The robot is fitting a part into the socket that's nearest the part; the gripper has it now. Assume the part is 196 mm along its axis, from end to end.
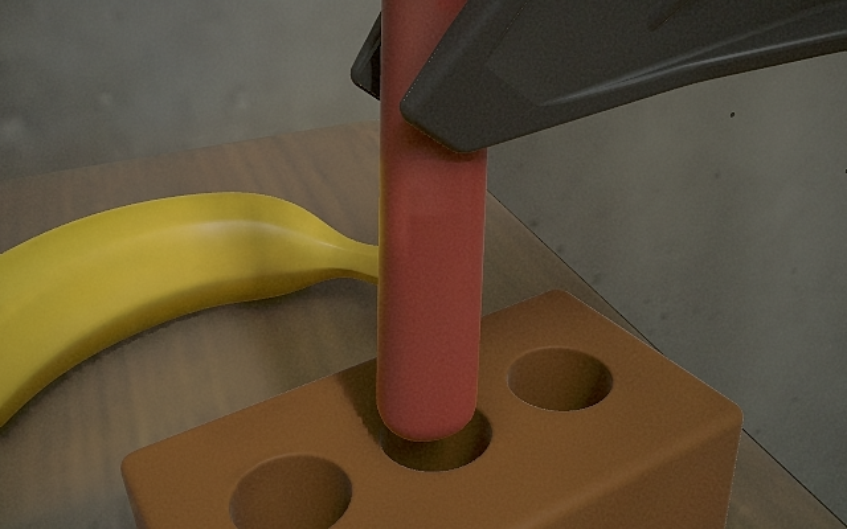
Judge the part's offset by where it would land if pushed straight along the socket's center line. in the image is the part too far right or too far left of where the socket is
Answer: too far left
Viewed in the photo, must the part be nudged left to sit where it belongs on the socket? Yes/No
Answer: No
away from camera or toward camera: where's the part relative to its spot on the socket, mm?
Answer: toward camera, 1.4 mm
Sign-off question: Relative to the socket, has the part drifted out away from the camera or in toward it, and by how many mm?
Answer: In toward the camera, 1.4 mm
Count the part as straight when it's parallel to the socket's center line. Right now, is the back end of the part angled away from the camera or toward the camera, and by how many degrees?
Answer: Away from the camera, 3 degrees
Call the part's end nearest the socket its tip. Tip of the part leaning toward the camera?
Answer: Yes
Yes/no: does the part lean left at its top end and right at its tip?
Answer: no
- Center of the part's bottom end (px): [425, 427]
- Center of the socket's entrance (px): [435, 431]
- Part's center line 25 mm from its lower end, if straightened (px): [419, 306]
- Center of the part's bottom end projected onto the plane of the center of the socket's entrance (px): [426, 437]
